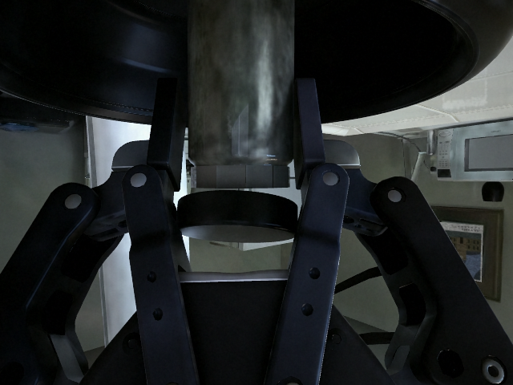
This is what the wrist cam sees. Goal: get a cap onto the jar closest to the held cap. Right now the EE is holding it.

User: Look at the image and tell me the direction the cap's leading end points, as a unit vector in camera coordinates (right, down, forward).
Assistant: [0.03, -0.96, 0.27]
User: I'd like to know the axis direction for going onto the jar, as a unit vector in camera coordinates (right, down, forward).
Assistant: [0.00, -1.00, -0.04]
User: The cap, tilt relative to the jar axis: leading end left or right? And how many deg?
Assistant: Right, 3 degrees
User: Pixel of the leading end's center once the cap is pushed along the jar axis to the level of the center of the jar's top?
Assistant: (238, 187)
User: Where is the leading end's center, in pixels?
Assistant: (238, 206)
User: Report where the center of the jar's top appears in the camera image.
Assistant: (241, 187)
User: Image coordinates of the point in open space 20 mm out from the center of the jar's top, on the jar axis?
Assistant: (241, 237)
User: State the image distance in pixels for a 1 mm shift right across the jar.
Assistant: 2.6
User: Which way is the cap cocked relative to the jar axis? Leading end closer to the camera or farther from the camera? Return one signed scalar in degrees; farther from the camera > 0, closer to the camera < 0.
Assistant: 18
